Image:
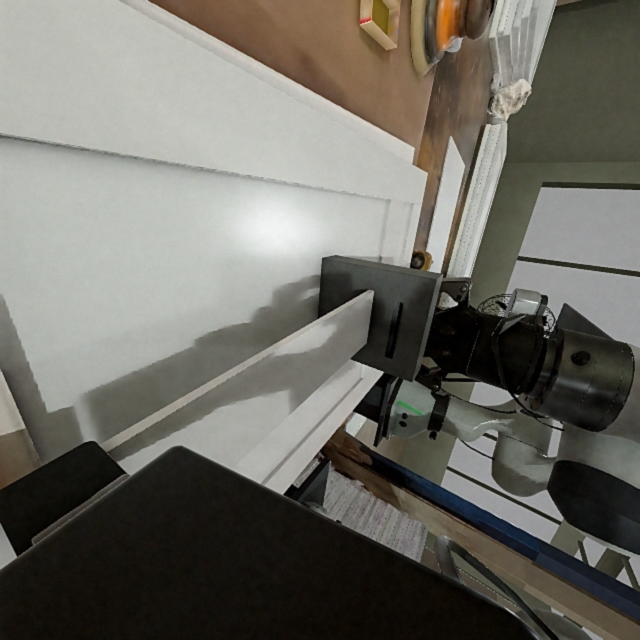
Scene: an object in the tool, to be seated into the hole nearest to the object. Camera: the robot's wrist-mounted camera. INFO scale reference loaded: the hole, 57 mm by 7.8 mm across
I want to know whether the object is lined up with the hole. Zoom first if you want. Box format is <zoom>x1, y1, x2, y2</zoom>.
<zoom>210, 230, 450, 470</zoom>
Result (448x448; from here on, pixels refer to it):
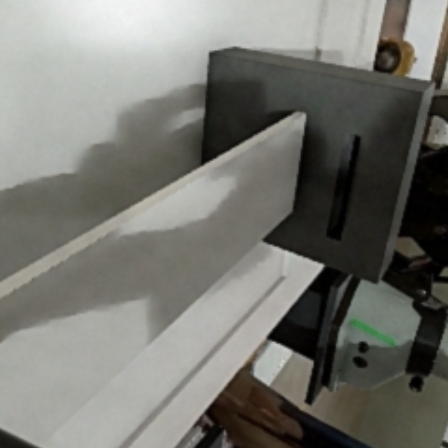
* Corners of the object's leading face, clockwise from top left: (297, 111), (306, 113), (292, 211), (284, 208)
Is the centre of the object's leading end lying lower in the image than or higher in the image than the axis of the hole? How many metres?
Higher, 0.0096 m
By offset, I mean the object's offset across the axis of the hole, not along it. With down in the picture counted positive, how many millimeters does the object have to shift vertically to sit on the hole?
9.6 mm
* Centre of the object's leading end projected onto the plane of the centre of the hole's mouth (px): (297, 161)
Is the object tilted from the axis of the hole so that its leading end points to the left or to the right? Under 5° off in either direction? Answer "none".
none
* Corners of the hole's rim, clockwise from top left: (345, 132), (361, 136), (340, 241), (326, 236)
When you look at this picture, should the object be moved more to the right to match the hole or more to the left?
right
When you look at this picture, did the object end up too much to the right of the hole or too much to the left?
left
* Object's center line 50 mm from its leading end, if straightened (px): (247, 195)
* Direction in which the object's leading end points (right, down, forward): [0.54, -0.32, 0.78]
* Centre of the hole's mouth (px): (342, 188)
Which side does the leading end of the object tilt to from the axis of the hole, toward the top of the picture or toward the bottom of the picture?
Up
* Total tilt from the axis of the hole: 2°
